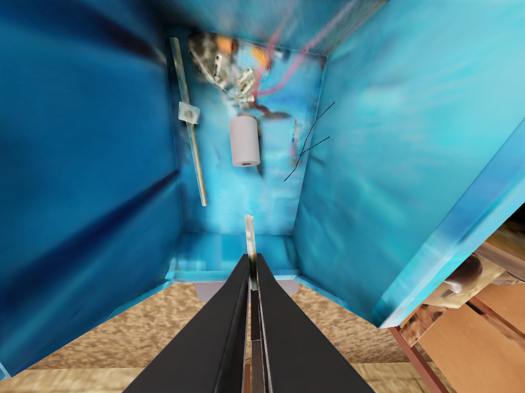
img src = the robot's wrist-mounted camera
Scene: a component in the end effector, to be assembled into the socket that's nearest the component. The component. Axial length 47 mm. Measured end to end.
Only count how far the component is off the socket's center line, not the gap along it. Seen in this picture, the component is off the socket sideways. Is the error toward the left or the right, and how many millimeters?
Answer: Toward the left, 2 mm
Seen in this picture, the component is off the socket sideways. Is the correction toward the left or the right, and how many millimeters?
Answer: Toward the right, 2 mm
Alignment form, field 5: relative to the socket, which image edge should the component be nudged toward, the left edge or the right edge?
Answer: Right edge
